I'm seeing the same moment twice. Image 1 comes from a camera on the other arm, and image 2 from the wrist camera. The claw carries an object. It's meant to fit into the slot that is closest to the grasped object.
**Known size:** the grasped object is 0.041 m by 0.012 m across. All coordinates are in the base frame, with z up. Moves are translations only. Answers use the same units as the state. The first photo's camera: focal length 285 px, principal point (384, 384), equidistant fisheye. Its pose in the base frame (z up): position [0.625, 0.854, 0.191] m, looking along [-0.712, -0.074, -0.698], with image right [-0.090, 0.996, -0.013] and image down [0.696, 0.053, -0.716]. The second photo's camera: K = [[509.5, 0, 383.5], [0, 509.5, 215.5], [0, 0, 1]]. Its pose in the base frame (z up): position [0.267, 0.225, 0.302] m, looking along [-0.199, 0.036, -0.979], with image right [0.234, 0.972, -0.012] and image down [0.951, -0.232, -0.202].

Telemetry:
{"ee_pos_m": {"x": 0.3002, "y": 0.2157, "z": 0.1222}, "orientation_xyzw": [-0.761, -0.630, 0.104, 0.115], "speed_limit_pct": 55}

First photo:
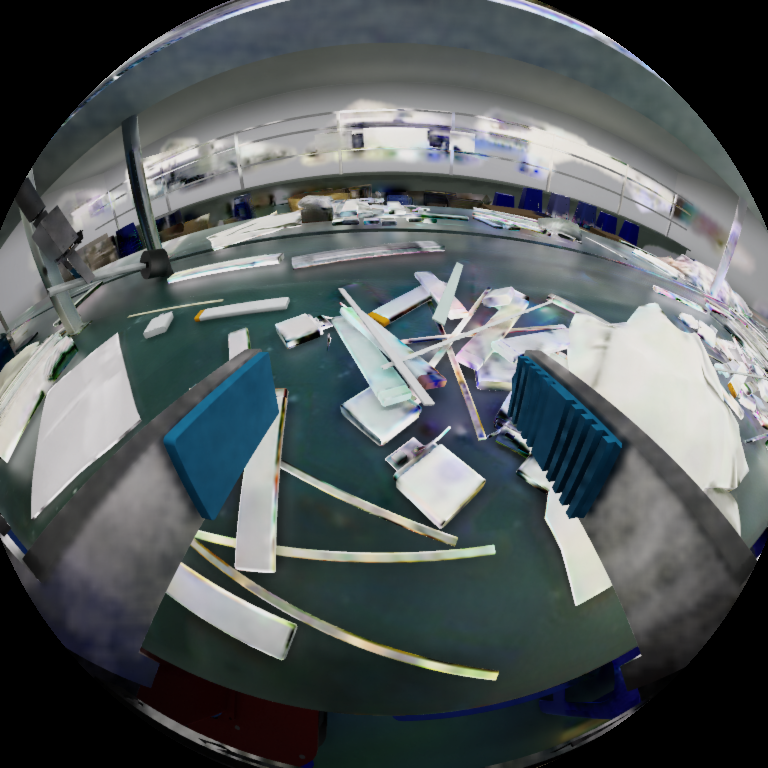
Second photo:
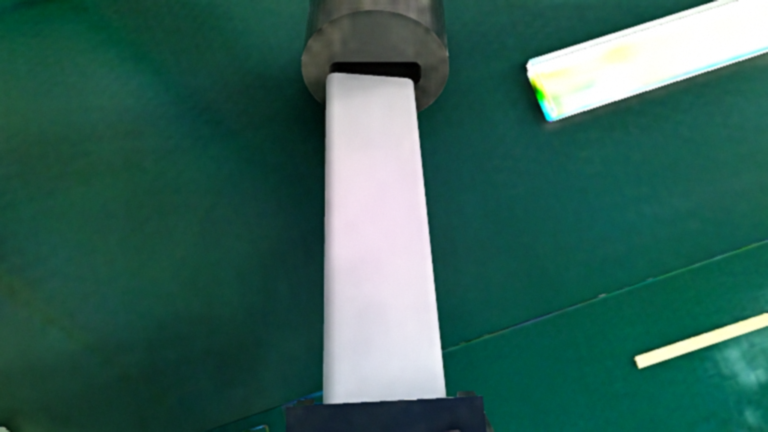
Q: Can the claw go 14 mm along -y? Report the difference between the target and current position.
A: {"x": 0.0000, "y": -0.0140, "z": 0.0000}
